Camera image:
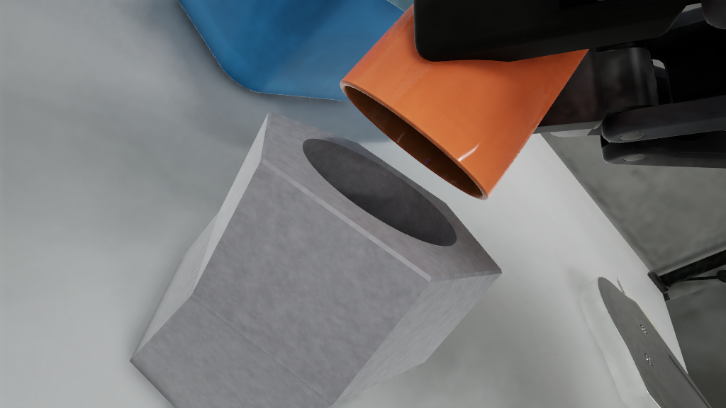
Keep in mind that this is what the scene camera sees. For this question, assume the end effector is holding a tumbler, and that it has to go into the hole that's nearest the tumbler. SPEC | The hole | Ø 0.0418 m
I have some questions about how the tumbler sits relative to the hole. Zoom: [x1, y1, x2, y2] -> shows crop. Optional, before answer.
[180, 0, 520, 340]
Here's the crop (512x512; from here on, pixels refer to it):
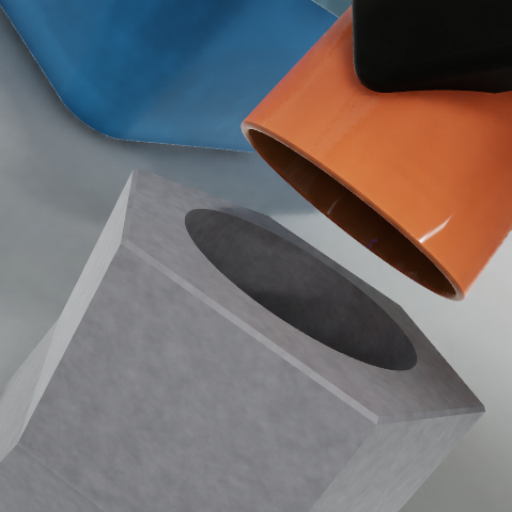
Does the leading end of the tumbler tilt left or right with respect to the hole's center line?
Left
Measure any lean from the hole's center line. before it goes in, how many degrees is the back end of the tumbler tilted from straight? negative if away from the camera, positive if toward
-13°
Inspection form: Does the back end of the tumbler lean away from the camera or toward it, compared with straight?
The back end leans 13° away from the camera.
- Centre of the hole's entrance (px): (304, 282)
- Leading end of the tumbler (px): (348, 217)
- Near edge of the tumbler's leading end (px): (363, 200)
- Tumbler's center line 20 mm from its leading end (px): (434, 108)
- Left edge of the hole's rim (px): (193, 209)
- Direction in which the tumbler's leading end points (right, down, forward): [-0.62, 0.78, 0.09]
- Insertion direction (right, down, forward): [-0.52, 0.80, 0.31]
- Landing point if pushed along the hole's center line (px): (304, 282)
